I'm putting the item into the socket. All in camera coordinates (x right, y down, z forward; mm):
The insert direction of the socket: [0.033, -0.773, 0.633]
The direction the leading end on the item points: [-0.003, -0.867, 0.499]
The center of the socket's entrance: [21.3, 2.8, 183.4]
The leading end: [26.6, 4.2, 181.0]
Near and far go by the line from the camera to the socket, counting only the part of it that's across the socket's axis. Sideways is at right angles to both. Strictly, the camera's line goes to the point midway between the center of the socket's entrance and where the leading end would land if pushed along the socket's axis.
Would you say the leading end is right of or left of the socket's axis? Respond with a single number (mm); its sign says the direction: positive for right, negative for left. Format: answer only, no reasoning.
5

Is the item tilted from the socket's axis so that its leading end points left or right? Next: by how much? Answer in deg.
1° left

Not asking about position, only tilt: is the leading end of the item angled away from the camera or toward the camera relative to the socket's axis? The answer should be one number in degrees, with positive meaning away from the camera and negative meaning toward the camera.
-10
